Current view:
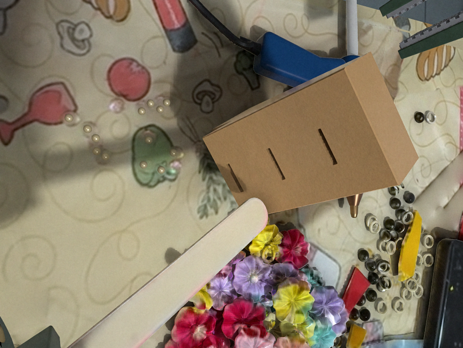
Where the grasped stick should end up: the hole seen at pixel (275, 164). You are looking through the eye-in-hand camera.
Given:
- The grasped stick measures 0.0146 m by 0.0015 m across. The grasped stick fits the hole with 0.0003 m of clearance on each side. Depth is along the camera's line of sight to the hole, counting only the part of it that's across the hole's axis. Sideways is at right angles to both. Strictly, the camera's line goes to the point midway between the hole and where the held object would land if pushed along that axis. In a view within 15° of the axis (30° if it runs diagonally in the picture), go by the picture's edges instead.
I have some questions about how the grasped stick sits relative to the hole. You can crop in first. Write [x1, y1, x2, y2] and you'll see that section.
[160, 140, 320, 300]
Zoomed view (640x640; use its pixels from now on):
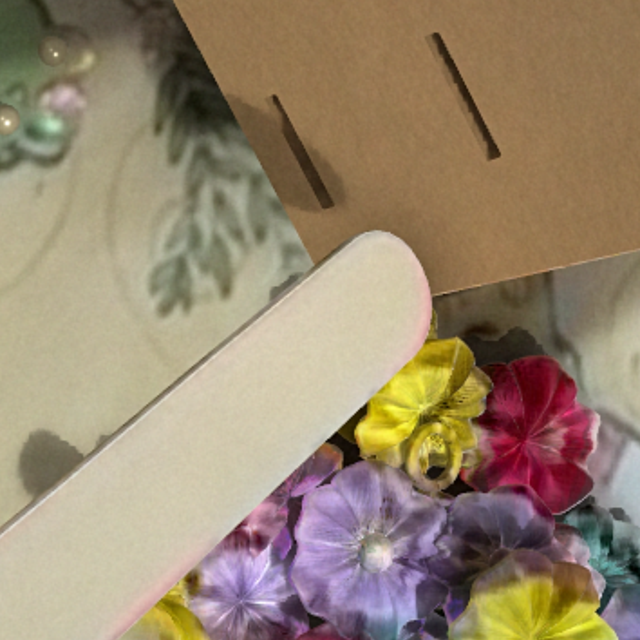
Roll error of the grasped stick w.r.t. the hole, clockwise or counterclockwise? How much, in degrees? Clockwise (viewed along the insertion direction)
clockwise, 1°
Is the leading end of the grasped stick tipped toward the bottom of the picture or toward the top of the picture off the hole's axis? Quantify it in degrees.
0°
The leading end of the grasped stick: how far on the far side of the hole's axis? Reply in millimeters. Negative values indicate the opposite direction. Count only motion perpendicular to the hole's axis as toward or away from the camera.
14
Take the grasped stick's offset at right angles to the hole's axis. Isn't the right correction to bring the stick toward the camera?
Yes
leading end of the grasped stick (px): [417, 266]
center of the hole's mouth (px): [463, 96]
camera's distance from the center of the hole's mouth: 17.4 cm
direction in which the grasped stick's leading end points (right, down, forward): [0.60, -0.42, 0.68]
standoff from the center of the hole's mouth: 8 mm
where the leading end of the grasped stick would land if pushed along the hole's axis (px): [455, 231]
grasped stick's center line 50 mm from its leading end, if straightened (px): [111, 539]
